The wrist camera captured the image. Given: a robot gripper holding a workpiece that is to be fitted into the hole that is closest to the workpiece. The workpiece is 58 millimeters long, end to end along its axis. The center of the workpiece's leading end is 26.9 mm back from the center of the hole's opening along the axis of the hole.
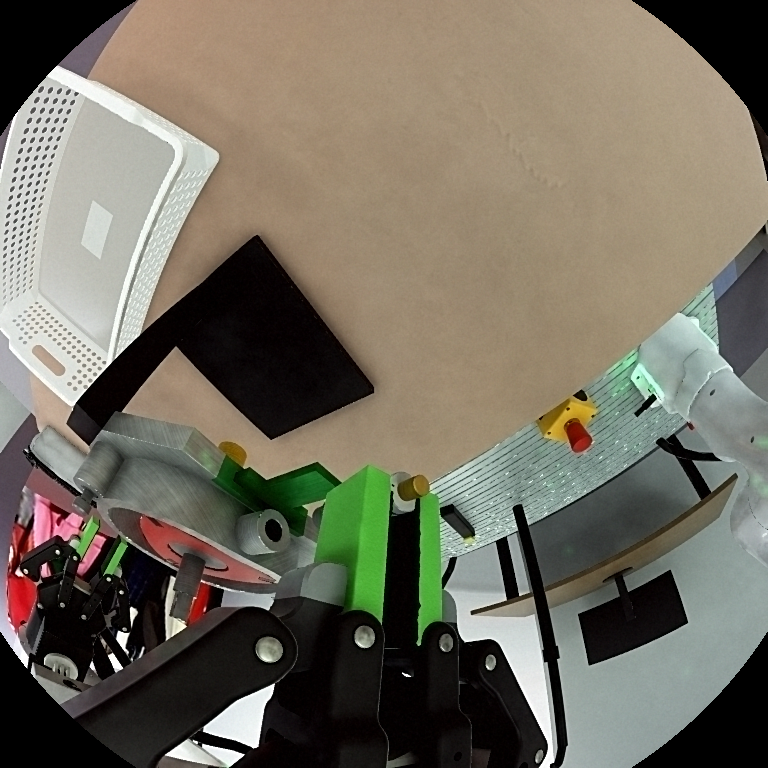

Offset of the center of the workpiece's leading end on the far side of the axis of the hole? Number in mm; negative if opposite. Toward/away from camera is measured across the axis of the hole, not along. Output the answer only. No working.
2
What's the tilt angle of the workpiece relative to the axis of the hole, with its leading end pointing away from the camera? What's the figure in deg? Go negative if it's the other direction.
25.4
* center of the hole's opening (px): (274, 530)
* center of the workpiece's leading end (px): (322, 518)
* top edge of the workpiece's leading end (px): (319, 507)
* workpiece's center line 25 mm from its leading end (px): (355, 508)
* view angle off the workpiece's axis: 28.3 deg
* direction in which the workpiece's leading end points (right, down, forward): [-0.60, 0.47, 0.64]
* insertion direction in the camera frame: [-0.86, 0.41, 0.29]
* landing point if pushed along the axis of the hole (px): (277, 529)
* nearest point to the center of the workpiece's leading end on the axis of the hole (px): (319, 518)
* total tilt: 25.4 deg
